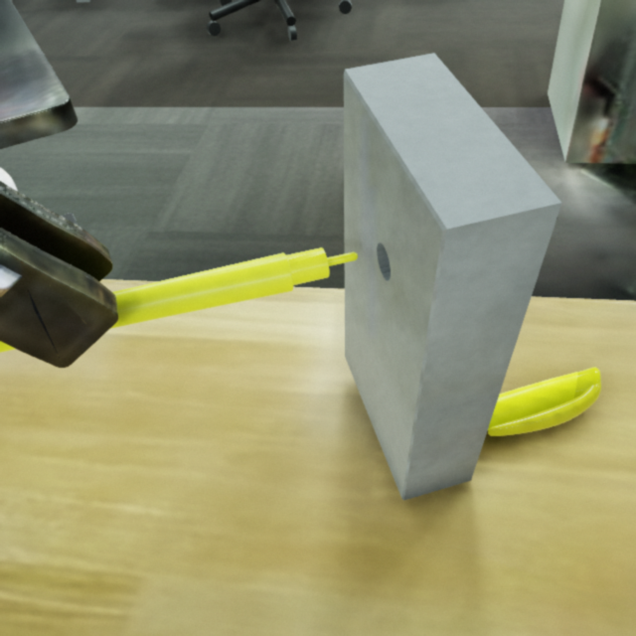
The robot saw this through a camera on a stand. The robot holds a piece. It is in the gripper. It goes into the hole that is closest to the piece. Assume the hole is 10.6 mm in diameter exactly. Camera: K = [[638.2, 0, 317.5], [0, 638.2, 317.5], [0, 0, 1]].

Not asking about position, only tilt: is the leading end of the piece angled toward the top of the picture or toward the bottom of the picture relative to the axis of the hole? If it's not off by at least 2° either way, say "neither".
neither

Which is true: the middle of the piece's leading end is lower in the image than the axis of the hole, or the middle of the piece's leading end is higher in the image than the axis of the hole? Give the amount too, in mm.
Higher, 3.3 mm

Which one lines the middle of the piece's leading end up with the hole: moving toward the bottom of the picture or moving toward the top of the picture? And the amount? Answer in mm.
Down, 3.3 mm

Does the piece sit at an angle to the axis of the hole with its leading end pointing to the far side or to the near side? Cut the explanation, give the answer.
Far side

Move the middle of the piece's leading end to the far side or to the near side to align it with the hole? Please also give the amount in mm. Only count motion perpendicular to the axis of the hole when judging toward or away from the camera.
Near side, 8.1 mm

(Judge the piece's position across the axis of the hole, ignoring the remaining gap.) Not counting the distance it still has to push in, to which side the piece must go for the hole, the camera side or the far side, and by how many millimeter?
To the camera side, 8.1 mm.
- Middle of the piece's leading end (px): x=357, y=255
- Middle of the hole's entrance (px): x=383, y=261
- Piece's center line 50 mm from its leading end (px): x=180, y=294
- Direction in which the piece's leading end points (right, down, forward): [0.96, -0.22, 0.19]
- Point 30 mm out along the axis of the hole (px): x=275, y=287
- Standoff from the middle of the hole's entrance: 4.7 mm
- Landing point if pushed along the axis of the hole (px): x=373, y=251
